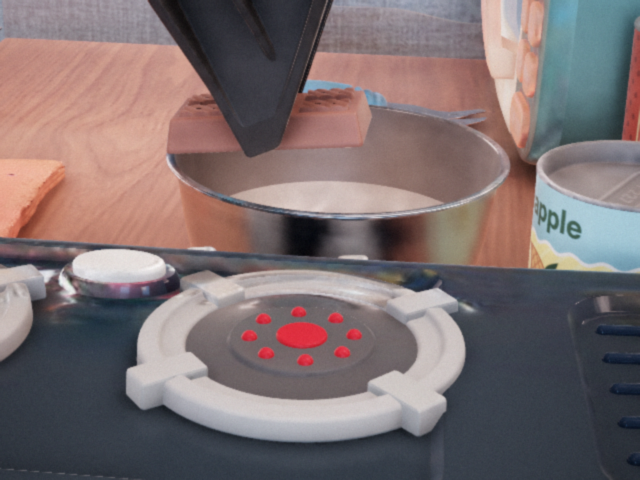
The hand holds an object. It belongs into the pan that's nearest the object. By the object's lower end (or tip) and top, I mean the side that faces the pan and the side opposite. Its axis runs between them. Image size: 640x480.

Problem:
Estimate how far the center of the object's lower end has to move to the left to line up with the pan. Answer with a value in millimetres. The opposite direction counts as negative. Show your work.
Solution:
Lower end at (271, 135), pan at (338, 151)
Gap along the axis ≈ 5.6 mm
Pushed straight in, it lands at (271, 150)
Its miss has a component of 67.1 px to the left
Scale that way ≈ 2.88 px/mm
Offset = 67.1 / 2.88 = 23.3 mm
Answer: -23.3
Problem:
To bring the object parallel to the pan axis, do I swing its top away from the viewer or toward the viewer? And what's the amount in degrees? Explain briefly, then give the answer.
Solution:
If it were straight, the object would be seen about 72° from end-on
It's seen about 73° from end-on
Its top leans 73 - 72 = 1° away from the viewer, so its lower end points toward the viewer
Answer: 1° toward
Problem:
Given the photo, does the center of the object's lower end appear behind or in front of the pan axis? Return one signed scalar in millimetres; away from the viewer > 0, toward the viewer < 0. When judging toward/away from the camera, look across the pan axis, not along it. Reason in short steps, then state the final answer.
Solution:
Lower end at (271, 135), pan at (338, 151)
Gap along the axis ≈ 5.6 mm
Pushed straight in, it lands at (271, 150)
Its miss has a component of 0.3 px toward the viewer
Scale that way ≈ 0.94 px/mm
Offset = 0.3 / 0.94 = 0.3 mm
Answer: -0.3
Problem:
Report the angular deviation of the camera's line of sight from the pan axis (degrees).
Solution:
71
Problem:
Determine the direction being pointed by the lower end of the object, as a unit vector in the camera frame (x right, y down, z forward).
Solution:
[0.08, 0.93, 0.37]
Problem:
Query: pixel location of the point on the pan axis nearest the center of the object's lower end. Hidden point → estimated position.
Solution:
(338, 136)
